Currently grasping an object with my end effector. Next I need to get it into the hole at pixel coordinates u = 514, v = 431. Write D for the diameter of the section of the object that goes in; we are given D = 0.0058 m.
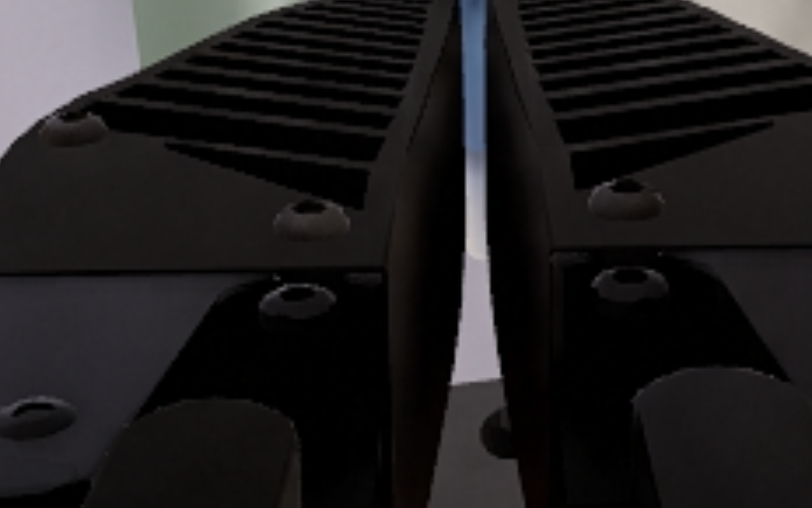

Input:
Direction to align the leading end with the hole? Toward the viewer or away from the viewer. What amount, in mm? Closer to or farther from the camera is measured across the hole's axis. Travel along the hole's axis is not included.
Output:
Toward, 7.6 mm
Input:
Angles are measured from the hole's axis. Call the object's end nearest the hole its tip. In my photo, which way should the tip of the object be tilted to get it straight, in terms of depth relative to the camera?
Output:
Toward the camera
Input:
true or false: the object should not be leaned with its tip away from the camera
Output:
true
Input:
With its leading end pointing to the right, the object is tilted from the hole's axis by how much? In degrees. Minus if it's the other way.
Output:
-5
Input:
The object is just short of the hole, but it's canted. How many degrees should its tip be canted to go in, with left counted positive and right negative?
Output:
-5°
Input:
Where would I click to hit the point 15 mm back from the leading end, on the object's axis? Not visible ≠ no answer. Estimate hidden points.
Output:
(478, 133)
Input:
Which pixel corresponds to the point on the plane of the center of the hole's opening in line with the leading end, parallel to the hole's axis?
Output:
(510, 371)
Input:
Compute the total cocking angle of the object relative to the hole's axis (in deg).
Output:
7°
